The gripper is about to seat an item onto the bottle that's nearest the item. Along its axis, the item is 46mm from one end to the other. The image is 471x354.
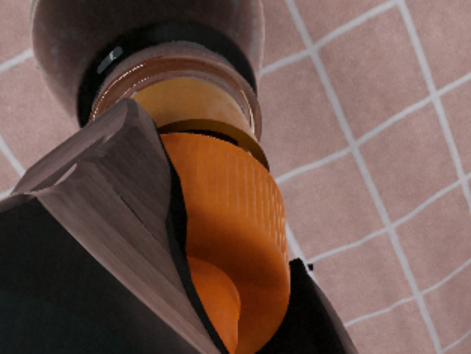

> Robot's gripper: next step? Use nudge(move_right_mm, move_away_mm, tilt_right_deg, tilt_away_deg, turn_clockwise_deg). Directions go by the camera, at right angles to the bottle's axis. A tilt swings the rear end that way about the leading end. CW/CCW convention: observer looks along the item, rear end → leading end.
nudge(2.5, -1.8, 10, 3, 0)
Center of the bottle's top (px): (191, 189)
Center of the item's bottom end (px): (182, 221)
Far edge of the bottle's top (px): (206, 250)
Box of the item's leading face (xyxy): [80, 131, 285, 298]
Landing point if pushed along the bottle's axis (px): (178, 202)
